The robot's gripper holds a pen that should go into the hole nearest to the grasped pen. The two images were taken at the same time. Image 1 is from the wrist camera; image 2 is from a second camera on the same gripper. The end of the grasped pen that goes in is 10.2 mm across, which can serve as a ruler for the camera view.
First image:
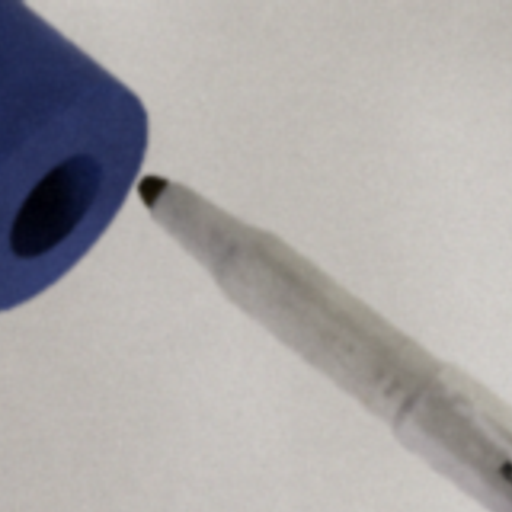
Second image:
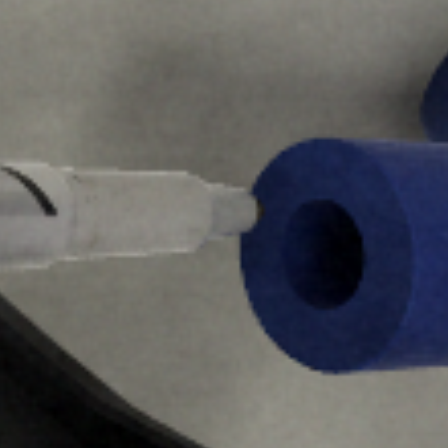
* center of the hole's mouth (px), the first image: x=57, y=206
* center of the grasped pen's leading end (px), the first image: x=142, y=182
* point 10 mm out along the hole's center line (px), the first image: x=158, y=283
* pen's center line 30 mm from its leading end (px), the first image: x=409, y=388
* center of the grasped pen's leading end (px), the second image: x=259, y=210
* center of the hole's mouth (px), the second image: x=322, y=253
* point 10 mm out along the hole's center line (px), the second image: x=258, y=254
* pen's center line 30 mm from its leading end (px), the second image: x=51, y=214
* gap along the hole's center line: 2.4 mm
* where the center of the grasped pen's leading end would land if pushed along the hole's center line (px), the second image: x=274, y=210
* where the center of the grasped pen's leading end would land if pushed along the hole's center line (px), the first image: x=119, y=163

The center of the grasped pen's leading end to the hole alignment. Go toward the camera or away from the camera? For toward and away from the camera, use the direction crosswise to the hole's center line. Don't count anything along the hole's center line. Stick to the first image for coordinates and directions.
toward

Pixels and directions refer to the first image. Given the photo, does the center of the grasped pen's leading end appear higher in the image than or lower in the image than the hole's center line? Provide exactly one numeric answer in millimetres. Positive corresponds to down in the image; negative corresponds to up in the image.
-6.5

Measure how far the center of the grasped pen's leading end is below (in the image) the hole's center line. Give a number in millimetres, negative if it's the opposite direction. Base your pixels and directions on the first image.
-6.5

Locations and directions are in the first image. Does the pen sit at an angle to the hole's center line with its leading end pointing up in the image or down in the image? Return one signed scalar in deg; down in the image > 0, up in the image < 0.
1
